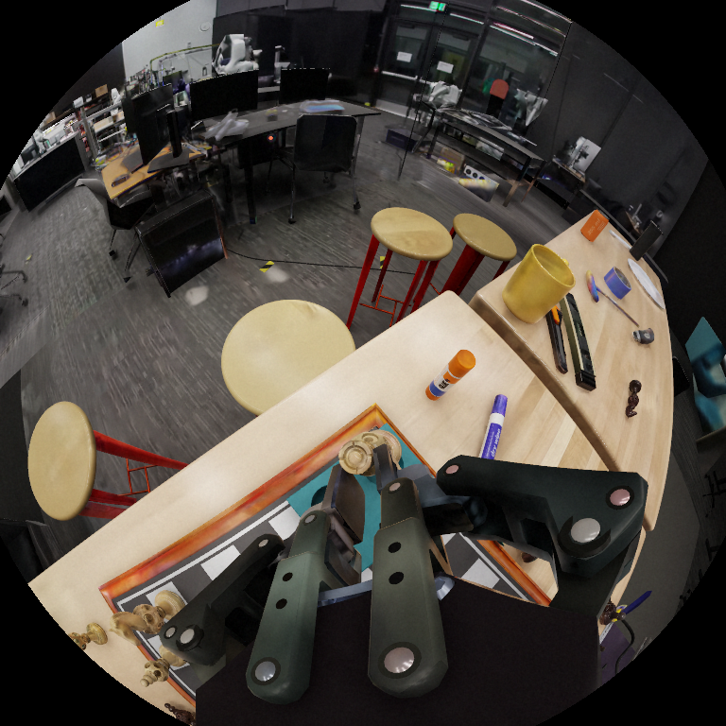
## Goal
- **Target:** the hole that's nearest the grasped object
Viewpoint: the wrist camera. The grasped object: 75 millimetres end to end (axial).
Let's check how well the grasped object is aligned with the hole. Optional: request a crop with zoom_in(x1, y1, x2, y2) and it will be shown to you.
zoom_in(280, 370, 480, 570)
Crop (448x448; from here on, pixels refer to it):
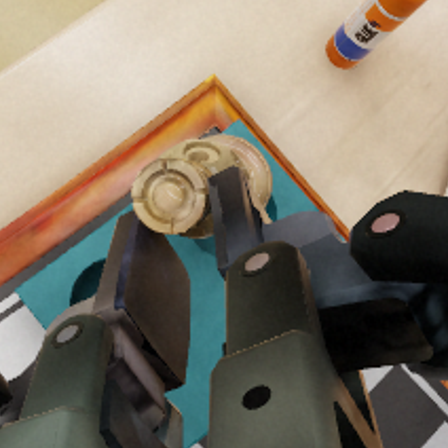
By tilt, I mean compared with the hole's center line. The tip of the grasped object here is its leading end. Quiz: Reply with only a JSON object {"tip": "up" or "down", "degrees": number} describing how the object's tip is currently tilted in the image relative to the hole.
{"tip": "up", "degrees": 11}
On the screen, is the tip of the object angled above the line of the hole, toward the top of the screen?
Yes
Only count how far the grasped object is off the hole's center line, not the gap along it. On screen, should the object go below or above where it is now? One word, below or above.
below
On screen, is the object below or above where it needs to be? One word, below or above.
above
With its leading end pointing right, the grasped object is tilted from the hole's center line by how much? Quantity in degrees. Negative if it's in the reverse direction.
21
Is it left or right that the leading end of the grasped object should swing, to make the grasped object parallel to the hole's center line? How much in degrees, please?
21° left
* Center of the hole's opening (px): [231, 213]
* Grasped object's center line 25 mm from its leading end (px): [210, 184]
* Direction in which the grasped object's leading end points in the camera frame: [0.21, 0.28, 0.94]
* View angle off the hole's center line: 15°
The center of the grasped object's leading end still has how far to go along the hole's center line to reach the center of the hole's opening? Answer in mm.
Can't tell exactly from this far: probably 14 to 37 mm. A closer look would help.
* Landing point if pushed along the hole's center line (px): [210, 192]
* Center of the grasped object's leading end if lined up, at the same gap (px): [247, 204]
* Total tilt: 25°
